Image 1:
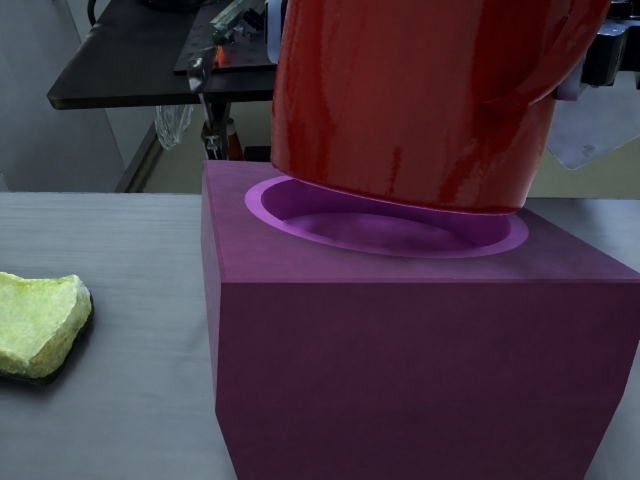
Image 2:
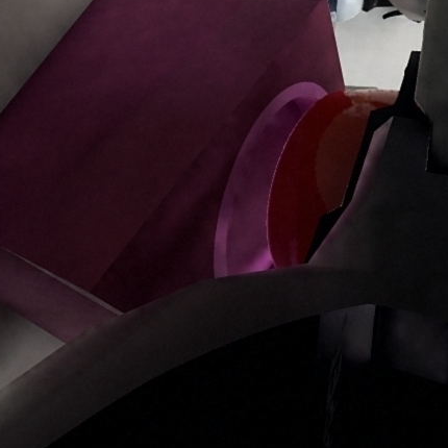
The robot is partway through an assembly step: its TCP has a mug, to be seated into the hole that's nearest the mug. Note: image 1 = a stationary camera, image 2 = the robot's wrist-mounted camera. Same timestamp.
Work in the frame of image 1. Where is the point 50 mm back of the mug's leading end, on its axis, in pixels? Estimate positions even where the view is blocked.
(423, 21)
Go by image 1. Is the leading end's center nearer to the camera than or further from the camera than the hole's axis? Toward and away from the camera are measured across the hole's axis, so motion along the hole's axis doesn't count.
nearer
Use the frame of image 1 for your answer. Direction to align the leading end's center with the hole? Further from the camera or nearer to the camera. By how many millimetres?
further, 11 mm
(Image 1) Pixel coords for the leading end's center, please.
(391, 188)
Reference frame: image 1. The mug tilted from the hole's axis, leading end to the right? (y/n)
no
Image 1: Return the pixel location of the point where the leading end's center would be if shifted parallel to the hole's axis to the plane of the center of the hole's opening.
(387, 216)
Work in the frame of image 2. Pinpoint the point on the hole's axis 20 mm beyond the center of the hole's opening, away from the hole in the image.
(341, 211)
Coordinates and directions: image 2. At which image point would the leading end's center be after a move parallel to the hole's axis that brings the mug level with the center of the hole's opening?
(307, 180)
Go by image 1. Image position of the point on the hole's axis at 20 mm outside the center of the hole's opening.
(391, 146)
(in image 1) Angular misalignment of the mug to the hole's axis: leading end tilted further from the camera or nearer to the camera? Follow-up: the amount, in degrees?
nearer, 7 degrees
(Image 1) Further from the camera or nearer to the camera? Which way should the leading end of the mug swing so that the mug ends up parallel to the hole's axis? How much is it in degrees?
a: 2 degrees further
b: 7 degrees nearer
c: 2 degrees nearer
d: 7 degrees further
d
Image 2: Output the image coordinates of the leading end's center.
(327, 185)
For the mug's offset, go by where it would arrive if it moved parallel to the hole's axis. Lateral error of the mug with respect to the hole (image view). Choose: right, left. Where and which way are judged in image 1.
Right
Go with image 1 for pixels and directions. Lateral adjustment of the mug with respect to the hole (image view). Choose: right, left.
Left
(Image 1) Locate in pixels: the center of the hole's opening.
(383, 206)
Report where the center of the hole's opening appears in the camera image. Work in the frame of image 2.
(295, 199)
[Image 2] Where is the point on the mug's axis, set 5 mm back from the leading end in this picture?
(337, 188)
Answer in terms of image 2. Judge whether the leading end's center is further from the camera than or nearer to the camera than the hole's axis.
further
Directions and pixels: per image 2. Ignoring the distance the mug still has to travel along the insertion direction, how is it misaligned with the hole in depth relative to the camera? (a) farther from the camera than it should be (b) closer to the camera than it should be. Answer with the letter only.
a
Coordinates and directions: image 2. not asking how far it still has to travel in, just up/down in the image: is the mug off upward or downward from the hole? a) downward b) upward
b
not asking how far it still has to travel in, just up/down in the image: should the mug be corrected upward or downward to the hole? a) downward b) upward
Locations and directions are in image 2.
a
